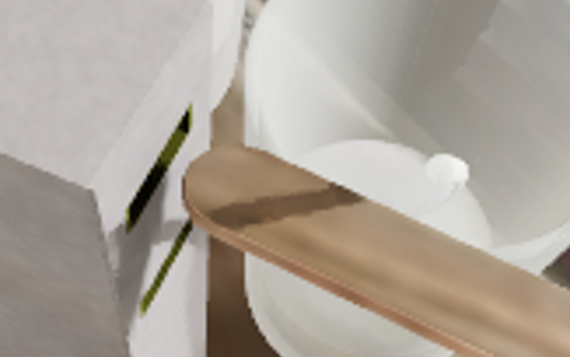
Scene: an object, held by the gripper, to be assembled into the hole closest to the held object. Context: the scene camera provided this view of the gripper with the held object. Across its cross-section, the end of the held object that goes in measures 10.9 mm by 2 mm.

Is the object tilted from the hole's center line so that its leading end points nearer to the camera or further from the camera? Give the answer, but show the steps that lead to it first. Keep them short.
If it were straight, the object would be seen about 76° from end-on
It's seen about 71° from end-on
Its tail end leans 76 - 71 = 5° nearer to the camera, so its leading end points further from the camera
Answer: Further

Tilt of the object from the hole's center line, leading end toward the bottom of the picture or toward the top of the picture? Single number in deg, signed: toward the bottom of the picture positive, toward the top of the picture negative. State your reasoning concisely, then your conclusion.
Leading end at [189, 168]
30 mm back along its center line: [475, 303]
If it were straight, that would be at [479, 288]
The difference has a component of 16.0 px toward the bottom of the picture
At about 10.79 px/mm, that's 16.0 / 10.79 = 1.5 mm
Its tail end leans asin(1.5 / 30) = 3° that way, so its leading end points toward the top of the picture
Answer: -3
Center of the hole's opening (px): [160, 167]
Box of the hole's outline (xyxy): [127, 106, 189, 229]
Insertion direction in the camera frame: [-0.92, -0.38, 0.05]
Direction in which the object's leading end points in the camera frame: [-0.89, -0.43, 0.14]
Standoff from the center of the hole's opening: 3.3 mm
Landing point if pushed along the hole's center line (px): [158, 155]
